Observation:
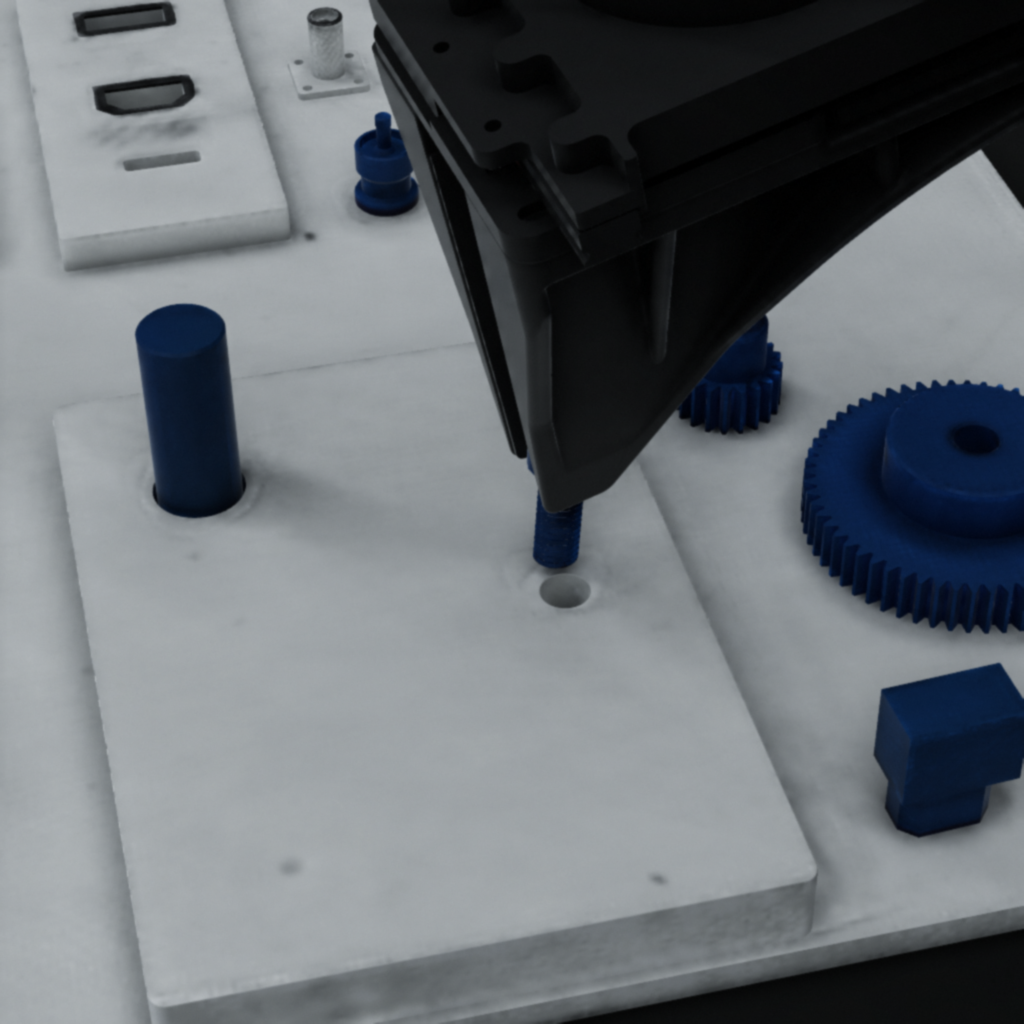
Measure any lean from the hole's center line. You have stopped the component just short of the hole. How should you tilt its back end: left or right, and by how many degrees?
Left, 3.7°
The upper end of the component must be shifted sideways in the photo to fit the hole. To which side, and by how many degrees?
Left, 3.7°
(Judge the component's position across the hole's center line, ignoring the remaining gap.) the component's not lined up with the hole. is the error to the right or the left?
to the left
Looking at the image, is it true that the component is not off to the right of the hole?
Yes
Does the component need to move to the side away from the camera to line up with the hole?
No
